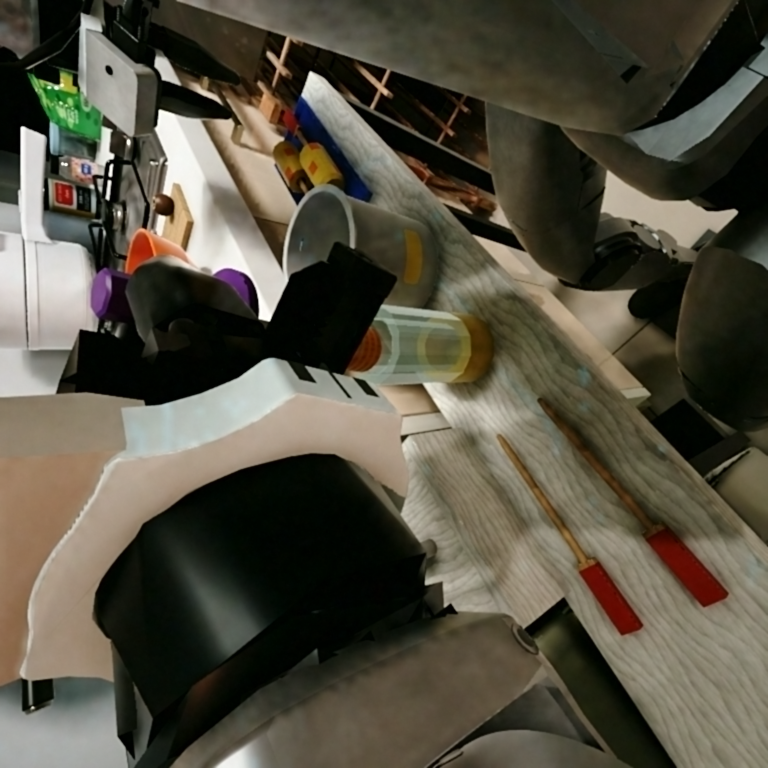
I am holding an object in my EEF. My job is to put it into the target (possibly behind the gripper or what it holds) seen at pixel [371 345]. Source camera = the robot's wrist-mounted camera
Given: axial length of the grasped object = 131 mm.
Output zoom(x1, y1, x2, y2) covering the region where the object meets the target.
zoom(320, 270, 450, 400)
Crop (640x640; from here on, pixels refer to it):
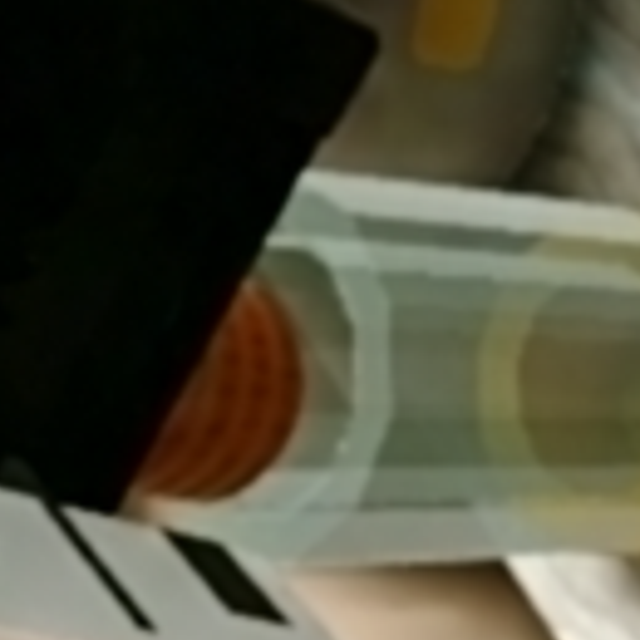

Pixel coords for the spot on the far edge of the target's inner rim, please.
(163, 369)

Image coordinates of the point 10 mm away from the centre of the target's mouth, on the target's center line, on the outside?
(187, 369)

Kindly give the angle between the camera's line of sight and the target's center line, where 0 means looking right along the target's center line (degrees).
50

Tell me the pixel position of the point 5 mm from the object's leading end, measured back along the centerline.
(202, 388)

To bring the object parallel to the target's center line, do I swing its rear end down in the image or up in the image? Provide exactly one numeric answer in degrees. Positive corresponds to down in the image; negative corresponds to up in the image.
7

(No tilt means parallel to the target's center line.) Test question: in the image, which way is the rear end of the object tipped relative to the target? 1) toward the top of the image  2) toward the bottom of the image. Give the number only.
1

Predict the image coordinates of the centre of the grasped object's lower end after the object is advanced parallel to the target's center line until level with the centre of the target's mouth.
(274, 395)

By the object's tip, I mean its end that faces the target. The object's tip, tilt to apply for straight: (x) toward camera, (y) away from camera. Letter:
x

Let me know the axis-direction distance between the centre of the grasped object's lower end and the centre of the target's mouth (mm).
6.4

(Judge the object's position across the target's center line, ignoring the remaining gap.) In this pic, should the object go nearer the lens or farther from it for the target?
Farther

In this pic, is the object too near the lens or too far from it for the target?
Too near

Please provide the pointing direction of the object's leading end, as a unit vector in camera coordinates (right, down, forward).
[0.61, 0.07, 0.79]

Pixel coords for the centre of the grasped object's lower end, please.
(231, 394)

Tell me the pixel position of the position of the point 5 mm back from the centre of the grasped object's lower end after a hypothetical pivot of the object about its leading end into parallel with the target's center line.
(196, 393)

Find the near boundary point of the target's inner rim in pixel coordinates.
(355, 373)

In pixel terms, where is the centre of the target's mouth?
(254, 371)

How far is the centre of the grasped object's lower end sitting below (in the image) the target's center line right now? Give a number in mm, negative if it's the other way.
2.7

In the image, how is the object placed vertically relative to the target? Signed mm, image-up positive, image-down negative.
-2.7 mm
